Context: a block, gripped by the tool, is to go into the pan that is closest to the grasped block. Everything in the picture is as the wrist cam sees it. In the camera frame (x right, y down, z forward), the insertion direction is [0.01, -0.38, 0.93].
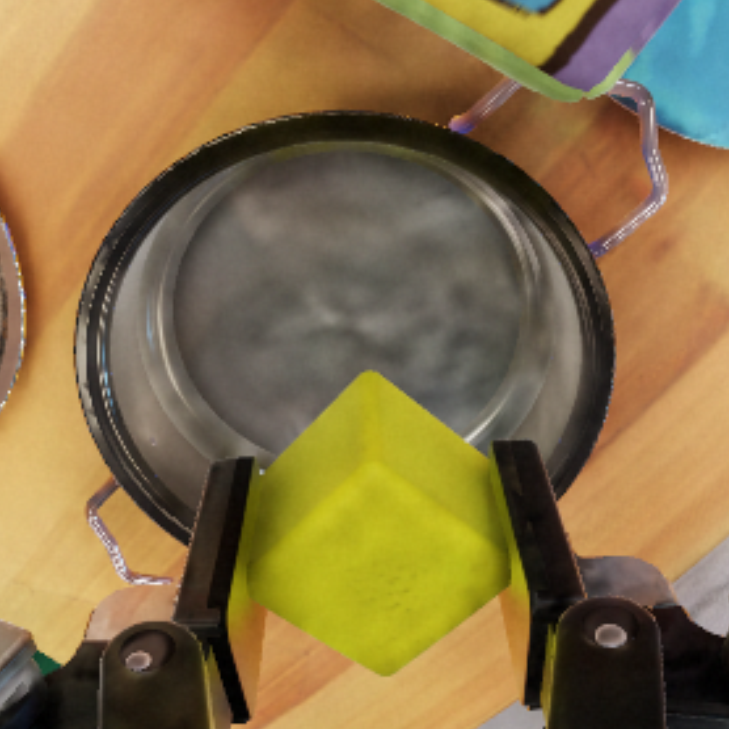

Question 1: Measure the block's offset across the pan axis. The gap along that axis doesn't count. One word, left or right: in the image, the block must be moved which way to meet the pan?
left
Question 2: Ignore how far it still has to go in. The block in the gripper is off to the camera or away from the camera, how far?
Away from the camera, 6 mm.
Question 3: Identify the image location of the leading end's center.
(376, 471)
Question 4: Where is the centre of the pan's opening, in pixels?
(343, 390)
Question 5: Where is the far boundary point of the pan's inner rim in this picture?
(346, 588)
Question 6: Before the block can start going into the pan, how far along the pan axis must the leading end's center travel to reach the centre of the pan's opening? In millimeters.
17 mm
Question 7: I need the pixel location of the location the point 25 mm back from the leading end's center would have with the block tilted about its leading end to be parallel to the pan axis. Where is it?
(379, 571)
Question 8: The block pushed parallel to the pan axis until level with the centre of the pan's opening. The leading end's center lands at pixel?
(374, 418)
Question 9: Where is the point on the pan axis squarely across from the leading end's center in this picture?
(342, 441)
